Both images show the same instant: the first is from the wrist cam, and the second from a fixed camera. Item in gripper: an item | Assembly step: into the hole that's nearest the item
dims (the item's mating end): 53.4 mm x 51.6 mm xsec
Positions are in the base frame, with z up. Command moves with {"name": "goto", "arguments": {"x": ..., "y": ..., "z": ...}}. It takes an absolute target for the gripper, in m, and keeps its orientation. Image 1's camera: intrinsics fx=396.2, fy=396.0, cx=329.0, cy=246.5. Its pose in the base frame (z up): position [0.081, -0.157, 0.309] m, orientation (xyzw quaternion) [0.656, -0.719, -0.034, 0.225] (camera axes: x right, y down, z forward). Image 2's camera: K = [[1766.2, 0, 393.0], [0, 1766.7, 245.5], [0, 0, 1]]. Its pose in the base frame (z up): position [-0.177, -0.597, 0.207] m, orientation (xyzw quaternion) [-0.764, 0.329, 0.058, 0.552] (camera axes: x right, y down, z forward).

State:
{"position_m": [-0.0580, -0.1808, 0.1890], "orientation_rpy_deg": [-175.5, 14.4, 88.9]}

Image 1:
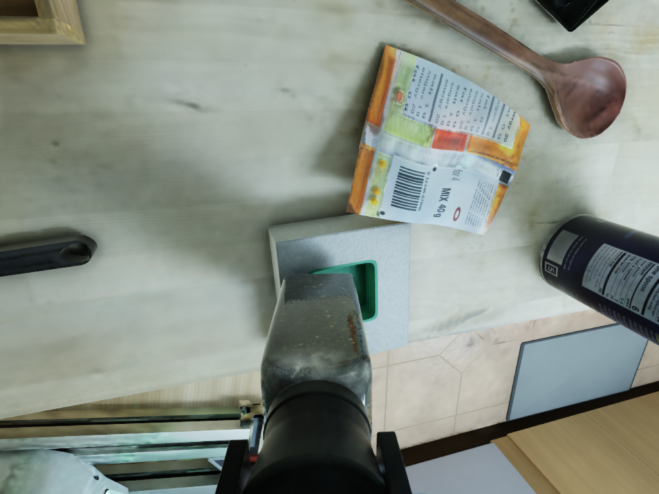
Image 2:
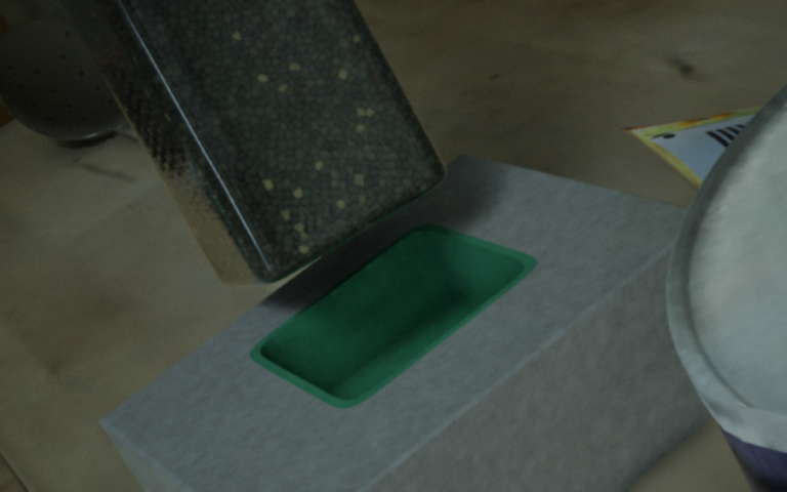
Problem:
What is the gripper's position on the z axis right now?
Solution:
0.1890
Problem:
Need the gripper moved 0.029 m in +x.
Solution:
{"name": "goto", "arguments": {"x": -0.0290, "y": -0.1808, "z": 0.1890}}
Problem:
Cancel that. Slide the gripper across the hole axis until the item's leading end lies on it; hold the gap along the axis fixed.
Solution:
{"name": "goto", "arguments": {"x": -0.0623, "y": -0.2042, "z": 0.1890}}
